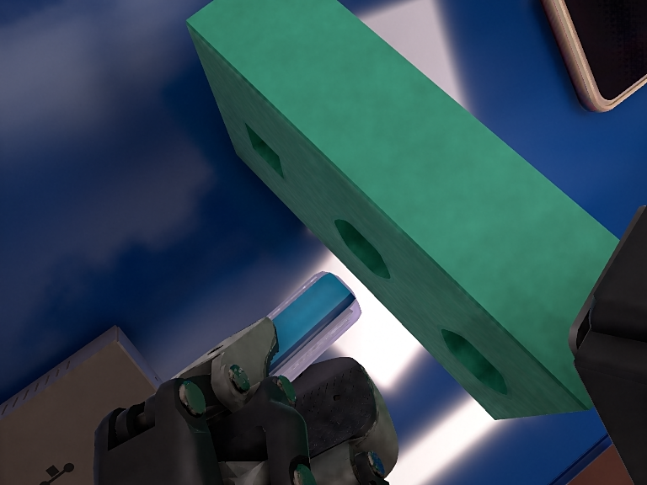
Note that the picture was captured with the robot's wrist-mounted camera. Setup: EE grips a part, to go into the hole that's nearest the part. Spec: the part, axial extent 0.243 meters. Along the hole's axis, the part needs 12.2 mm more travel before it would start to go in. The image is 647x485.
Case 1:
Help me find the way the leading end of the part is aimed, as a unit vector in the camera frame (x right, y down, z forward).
[0.73, -0.63, 0.27]
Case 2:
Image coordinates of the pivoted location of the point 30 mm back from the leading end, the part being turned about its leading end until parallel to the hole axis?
[283, 344]
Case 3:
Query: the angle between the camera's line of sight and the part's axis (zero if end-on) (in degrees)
76°
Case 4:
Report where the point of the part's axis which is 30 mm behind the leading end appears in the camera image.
[283, 344]
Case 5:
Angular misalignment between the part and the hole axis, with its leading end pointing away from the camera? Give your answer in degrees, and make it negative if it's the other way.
4
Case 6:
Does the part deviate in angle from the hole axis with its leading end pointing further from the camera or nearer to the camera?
Further
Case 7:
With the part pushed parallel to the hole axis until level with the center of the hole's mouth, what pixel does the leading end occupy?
[369, 266]
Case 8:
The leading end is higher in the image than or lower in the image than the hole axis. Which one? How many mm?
Lower, 6.7 mm
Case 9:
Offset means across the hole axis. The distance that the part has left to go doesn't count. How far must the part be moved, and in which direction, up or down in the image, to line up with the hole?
6.7 mm up
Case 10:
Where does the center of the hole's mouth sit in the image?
[361, 249]
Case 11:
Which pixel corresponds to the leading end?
[345, 288]
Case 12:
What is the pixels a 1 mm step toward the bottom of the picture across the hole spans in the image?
2.8
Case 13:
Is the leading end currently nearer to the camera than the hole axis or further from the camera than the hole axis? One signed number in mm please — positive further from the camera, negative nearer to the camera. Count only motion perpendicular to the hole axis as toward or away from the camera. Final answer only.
9.6
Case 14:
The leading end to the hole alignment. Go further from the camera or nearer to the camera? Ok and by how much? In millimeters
Nearer, 9.6 mm
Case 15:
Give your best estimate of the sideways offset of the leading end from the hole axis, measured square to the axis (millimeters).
11.7 mm
